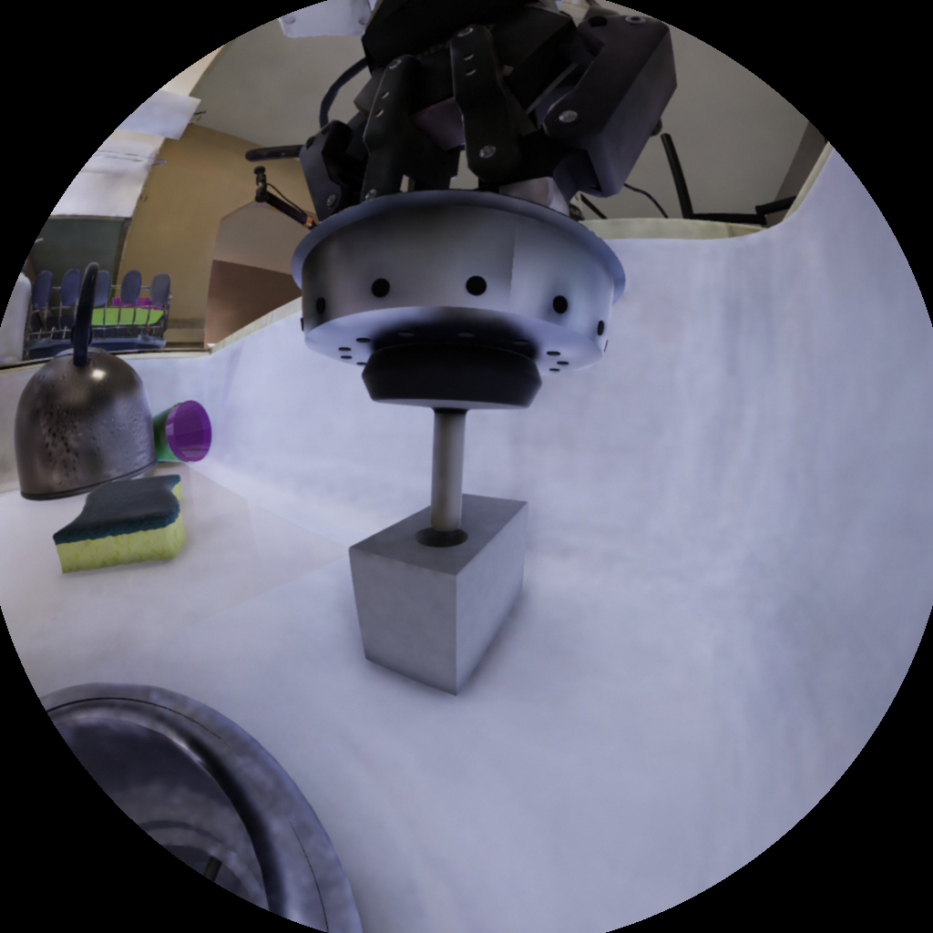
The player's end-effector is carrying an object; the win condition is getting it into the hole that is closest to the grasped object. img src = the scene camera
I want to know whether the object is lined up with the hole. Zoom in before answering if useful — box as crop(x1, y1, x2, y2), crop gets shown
crop(340, 410, 530, 600)
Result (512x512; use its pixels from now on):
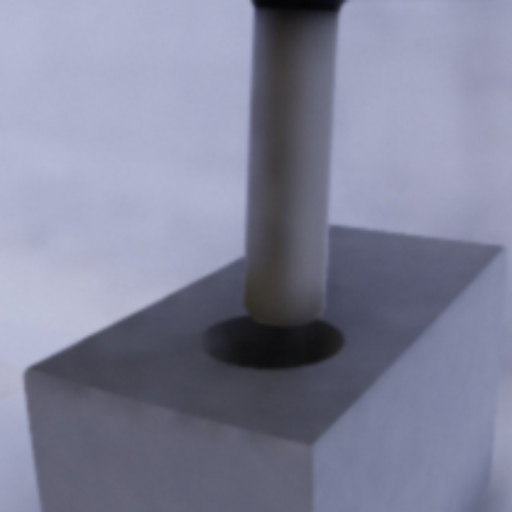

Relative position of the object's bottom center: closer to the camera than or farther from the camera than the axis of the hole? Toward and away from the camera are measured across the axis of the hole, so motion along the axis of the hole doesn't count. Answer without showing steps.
Farther

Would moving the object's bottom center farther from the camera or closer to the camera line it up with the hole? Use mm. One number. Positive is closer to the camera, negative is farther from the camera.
1.8

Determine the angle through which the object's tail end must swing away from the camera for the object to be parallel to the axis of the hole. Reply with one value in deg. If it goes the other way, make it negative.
-3

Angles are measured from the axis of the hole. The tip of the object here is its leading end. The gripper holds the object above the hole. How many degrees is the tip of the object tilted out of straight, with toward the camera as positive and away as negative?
+3°

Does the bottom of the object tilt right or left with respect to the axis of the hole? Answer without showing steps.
Left

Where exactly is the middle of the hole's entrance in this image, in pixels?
(272, 339)

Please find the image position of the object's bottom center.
(283, 318)

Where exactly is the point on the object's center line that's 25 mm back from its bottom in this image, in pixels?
(294, 54)

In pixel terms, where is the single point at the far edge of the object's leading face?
(283, 305)

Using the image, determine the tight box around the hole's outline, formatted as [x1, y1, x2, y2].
[199, 313, 344, 369]

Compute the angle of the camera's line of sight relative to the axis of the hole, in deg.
67°

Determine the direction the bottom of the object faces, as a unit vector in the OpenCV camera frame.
[-0.05, 0.99, 0.14]

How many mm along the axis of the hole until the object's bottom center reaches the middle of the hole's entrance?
1.5 mm

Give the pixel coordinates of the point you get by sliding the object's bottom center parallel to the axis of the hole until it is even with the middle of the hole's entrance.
(283, 332)
